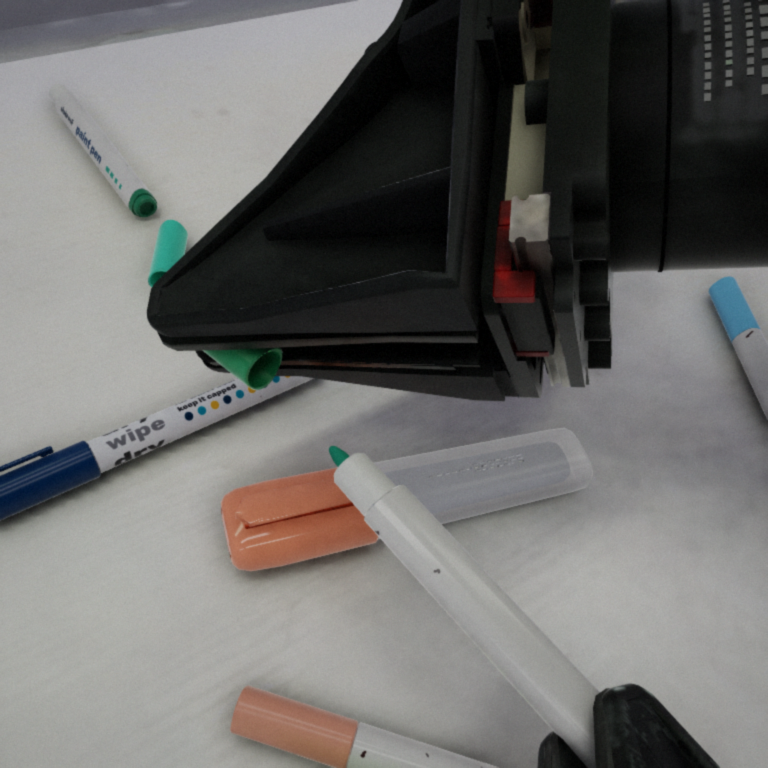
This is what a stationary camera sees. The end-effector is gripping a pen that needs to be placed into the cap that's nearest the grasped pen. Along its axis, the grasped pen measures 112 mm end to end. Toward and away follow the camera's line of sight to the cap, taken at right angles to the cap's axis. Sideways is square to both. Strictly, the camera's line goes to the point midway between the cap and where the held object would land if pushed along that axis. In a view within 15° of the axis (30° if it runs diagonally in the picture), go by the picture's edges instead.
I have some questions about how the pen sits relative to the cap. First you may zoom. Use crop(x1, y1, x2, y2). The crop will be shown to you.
crop(150, 300, 470, 620)
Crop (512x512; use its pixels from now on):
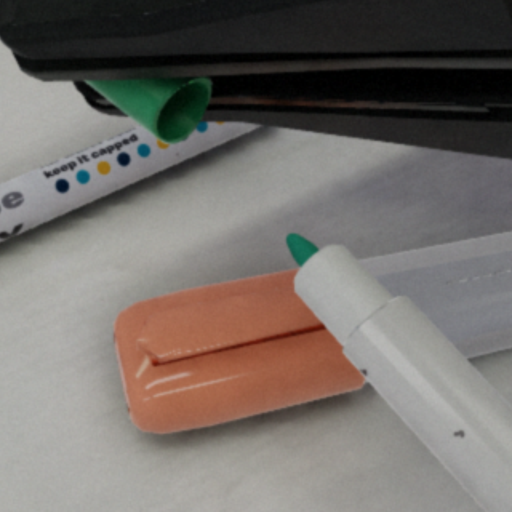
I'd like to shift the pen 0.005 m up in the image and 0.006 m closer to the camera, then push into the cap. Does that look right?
Not yet. Tilt the pen's tail end 8.6° up in the image and 5.0° closer to the camera, pivoting on its leading end. Then make that move, and push it straight in.
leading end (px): [288, 234]
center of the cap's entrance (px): [183, 111]
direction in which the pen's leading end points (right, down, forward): [-0.66, -0.66, 0.35]
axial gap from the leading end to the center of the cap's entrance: 0.023 m
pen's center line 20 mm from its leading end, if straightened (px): [392, 317]
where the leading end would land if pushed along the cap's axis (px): [180, 149]
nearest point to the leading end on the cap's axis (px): [294, 197]
